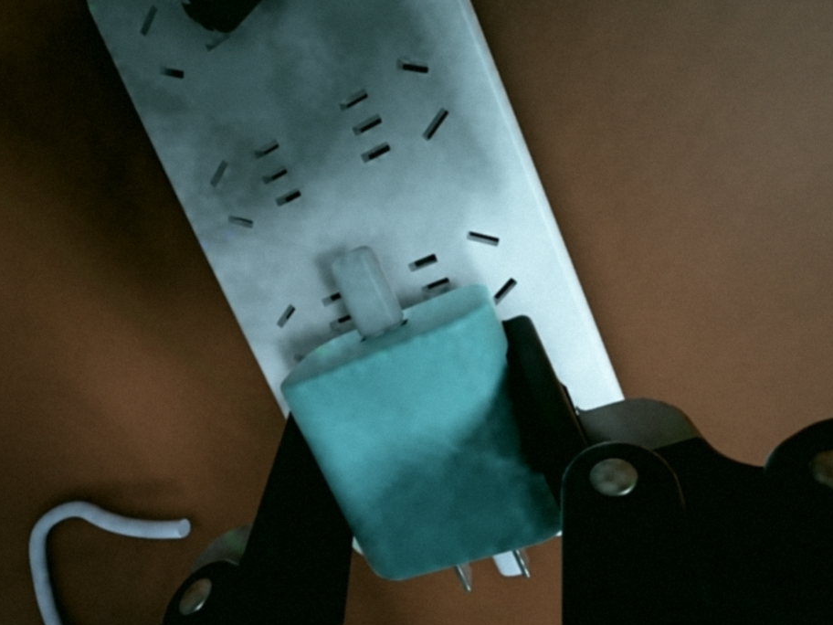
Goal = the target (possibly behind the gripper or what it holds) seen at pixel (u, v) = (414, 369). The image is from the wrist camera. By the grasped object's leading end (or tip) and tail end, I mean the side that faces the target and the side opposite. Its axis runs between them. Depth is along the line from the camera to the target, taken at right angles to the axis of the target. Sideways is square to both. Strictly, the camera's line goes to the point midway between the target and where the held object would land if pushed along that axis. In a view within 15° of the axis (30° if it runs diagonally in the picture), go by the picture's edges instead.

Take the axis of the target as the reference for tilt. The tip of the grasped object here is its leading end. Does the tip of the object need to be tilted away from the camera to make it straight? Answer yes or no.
no
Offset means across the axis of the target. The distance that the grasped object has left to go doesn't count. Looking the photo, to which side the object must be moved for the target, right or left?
Left
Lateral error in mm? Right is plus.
7.0 mm
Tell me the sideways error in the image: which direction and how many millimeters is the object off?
Right, 7.0 mm
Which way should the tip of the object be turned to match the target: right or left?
Right
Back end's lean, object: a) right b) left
a
